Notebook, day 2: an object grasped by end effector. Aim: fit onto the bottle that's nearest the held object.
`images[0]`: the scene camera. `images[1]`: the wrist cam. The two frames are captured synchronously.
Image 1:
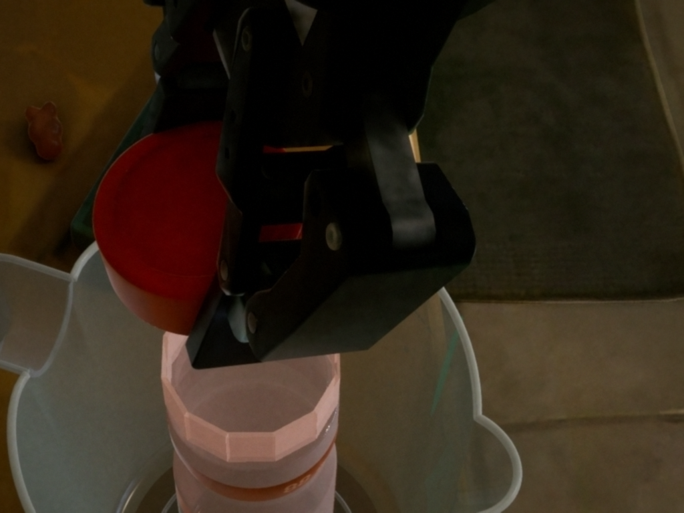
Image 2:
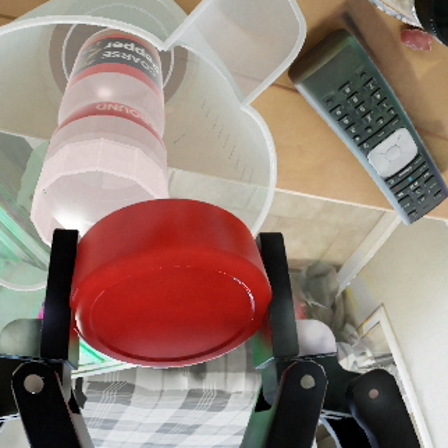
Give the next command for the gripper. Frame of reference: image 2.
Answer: Swing the object's back end 5° away from the camera, pivoting on its leading end. Shift the object 21.7 mm left and 5.0 mm away from the camera. Then push it straight on.
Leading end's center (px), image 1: (210, 246)
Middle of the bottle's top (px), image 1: (251, 355)
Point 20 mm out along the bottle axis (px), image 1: (249, 318)
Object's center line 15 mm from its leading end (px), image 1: (202, 213)
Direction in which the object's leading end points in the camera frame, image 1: [0.06, 0.54, 0.84]
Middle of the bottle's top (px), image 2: (99, 222)
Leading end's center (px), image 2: (166, 268)
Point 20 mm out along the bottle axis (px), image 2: (93, 268)
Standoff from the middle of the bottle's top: 22.6 mm
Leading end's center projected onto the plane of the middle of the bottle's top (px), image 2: (163, 215)
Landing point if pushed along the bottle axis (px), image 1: (213, 291)

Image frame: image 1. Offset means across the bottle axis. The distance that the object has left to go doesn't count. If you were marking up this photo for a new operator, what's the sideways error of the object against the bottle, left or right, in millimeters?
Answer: Left, 9.0 mm

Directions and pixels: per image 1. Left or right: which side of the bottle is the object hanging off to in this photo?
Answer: left

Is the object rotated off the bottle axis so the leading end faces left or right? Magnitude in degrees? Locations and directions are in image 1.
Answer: Right, 5°

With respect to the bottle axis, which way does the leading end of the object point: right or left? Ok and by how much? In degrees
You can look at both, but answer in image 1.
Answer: Right, 5°
